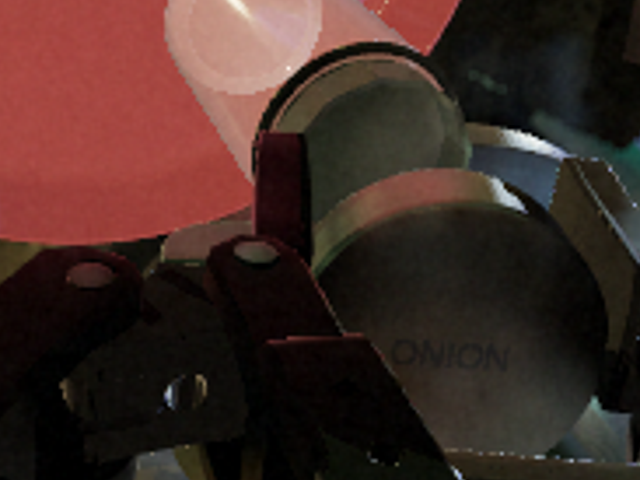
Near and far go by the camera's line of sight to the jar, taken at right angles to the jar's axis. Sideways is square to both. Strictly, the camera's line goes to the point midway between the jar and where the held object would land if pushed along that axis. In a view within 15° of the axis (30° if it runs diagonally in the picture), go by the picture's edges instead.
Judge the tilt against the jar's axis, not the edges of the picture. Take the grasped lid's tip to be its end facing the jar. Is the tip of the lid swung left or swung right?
It's swung right.

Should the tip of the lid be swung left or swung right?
It should be swung left.

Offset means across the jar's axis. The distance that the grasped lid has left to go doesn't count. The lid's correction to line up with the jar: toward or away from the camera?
Away

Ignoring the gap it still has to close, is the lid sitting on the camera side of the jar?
Yes

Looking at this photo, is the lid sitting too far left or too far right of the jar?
It's sitting too far left.

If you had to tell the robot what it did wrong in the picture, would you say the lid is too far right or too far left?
I'd say it's too far left.

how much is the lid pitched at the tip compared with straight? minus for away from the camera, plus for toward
-16°

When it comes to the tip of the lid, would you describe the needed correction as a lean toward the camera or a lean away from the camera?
Toward
